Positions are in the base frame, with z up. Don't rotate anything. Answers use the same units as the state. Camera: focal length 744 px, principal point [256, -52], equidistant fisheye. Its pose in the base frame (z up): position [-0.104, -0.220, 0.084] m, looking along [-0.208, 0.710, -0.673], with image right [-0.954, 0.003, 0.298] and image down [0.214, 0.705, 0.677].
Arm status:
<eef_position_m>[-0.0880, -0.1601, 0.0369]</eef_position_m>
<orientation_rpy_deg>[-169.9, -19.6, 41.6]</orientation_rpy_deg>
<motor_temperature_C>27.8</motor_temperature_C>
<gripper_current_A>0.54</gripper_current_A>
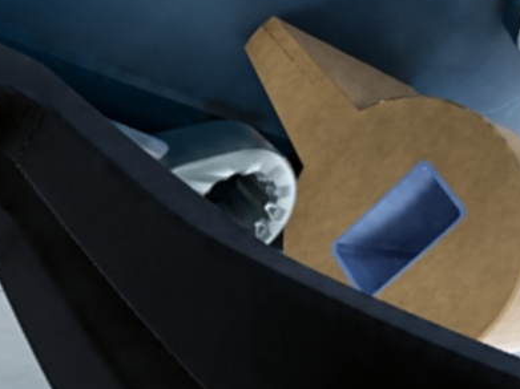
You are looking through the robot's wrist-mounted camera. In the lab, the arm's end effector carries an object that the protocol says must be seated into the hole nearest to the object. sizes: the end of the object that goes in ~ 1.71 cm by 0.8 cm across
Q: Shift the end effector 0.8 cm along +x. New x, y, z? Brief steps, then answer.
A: Now at [-0.0880, -0.1601, 0.0369]
Move by [0.0080, 0.0000, 0.0000]
x: -0.0880 + 0.0080 = -0.0800
y: -0.1601 + 0.0000 = -0.1601
z: 0.0369 + 0.0000 = 0.0369
=> [-0.0800, -0.1601, 0.0369]
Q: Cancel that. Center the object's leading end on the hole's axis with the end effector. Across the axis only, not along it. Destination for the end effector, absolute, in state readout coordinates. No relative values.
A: [-0.0907, -0.1625, 0.0397]
